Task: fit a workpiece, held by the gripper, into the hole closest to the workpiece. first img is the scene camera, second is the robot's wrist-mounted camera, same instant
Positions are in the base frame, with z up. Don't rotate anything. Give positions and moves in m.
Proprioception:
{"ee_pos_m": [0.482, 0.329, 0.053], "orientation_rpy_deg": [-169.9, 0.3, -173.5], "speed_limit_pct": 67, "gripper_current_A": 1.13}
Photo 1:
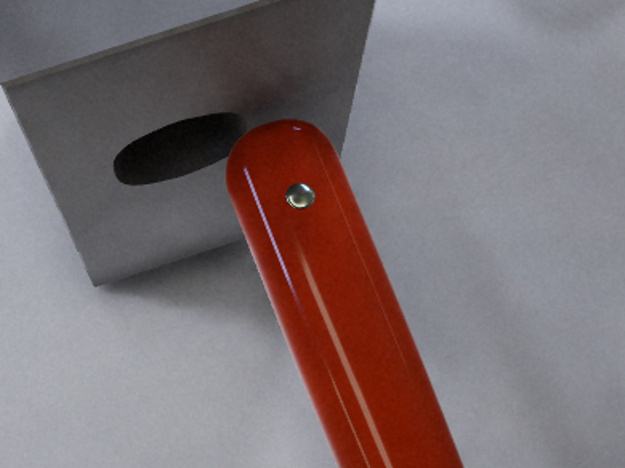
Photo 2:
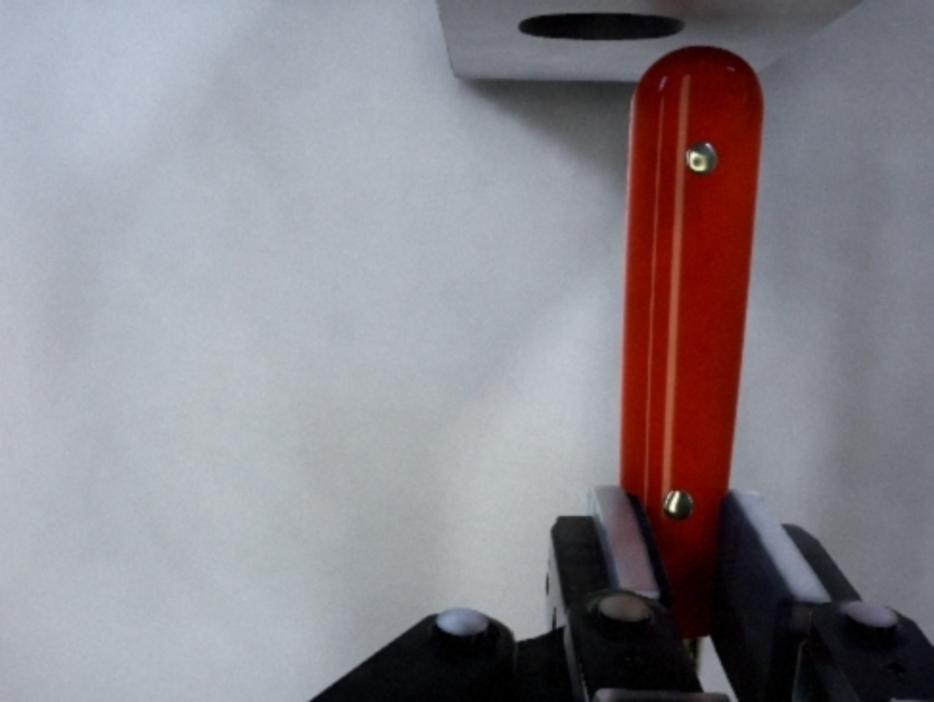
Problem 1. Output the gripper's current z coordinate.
0.053 m
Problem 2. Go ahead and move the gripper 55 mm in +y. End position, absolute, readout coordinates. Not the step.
[0.482, 0.384, 0.053]
